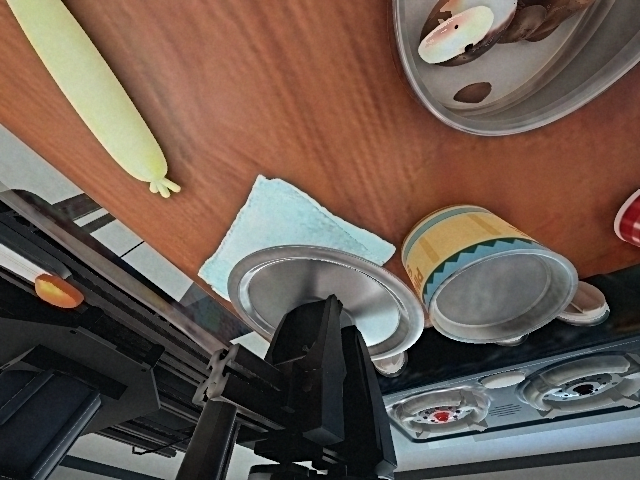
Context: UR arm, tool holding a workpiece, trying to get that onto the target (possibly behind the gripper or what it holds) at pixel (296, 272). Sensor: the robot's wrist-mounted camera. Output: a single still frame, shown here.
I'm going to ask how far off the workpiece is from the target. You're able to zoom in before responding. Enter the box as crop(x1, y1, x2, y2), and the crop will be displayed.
crop(110, 90, 480, 460)
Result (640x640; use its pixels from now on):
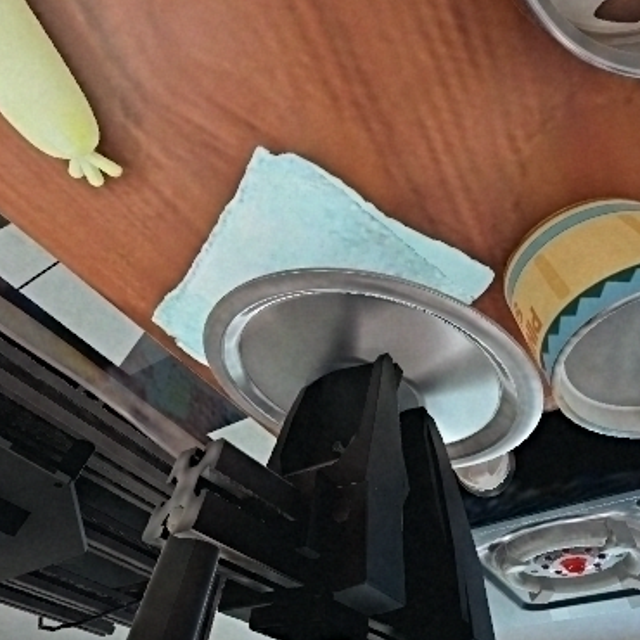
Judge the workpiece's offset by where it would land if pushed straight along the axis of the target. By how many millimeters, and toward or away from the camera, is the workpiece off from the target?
13.0 mm toward the camera.
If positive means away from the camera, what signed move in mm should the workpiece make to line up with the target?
+13.0 mm
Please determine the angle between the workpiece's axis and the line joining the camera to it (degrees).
59.6
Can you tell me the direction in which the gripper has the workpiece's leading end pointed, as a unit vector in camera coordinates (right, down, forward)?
[0.20, -0.63, 0.75]
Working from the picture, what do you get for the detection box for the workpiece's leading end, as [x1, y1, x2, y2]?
[233, 284, 509, 449]
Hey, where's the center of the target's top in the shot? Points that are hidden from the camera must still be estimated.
(322, 314)
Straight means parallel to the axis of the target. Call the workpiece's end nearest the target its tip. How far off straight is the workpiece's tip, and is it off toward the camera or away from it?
8.7°, toward the camera
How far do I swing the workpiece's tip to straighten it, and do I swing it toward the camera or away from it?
8.7°, away from the camera
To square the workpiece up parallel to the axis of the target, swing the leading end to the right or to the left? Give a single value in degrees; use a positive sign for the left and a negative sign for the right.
+9.9
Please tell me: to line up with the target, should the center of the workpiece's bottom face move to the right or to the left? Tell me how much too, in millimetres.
16.8 mm left
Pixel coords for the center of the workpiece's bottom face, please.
(363, 384)
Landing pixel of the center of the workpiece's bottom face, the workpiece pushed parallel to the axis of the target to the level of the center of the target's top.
(364, 294)
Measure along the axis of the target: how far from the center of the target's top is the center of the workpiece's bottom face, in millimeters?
45.4 mm
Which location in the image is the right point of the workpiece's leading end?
(501, 417)
